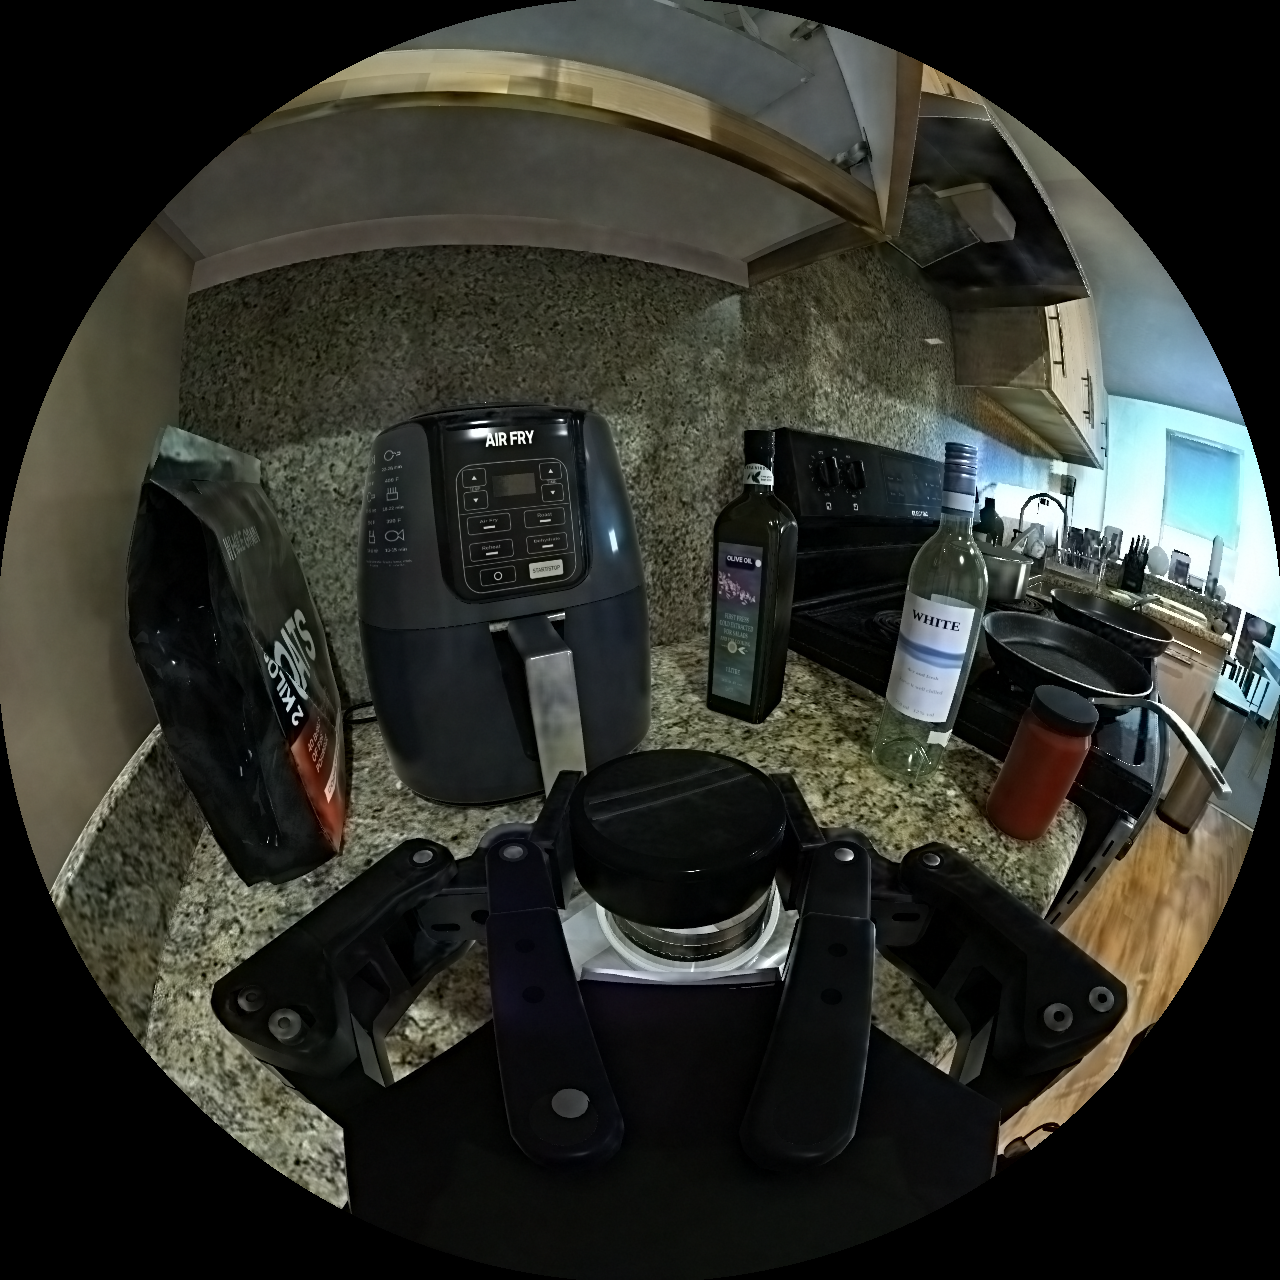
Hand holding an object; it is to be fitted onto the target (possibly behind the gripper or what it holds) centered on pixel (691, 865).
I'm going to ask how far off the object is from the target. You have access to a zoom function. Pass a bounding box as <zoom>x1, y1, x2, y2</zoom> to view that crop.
<zoom>540, 660, 890, 1010</zoom>
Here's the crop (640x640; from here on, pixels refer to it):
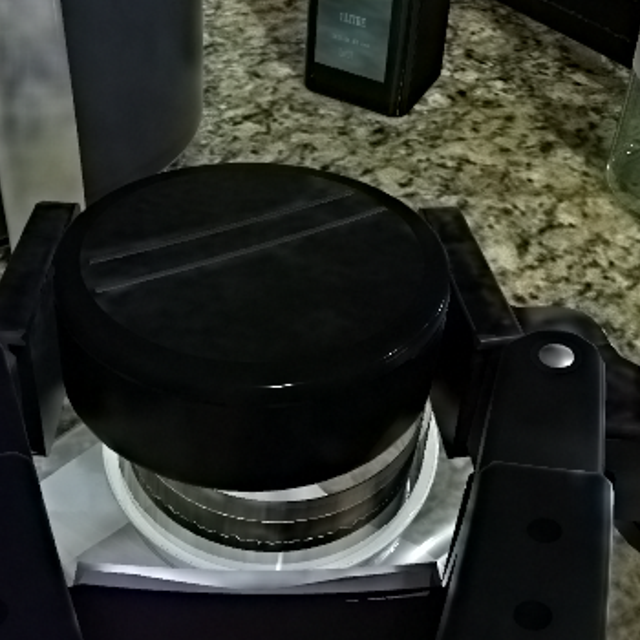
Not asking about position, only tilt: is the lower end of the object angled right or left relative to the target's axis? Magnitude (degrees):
Right, 1°
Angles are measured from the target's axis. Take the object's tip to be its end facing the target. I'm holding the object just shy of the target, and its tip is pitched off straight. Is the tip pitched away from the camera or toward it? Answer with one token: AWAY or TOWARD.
TOWARD
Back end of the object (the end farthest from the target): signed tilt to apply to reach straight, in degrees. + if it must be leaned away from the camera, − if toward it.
-8°
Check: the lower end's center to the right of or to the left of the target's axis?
Left
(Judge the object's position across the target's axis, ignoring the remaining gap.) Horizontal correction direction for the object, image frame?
right
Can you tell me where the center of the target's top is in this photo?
[277, 376]
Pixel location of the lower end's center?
[247, 355]
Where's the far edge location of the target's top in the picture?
[283, 270]
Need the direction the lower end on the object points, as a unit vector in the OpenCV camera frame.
[0.01, 0.97, 0.24]
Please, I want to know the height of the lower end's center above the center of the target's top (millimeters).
5.4 mm
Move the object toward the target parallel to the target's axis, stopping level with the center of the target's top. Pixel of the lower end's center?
[246, 377]
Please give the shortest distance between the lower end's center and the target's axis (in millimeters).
4.7 mm
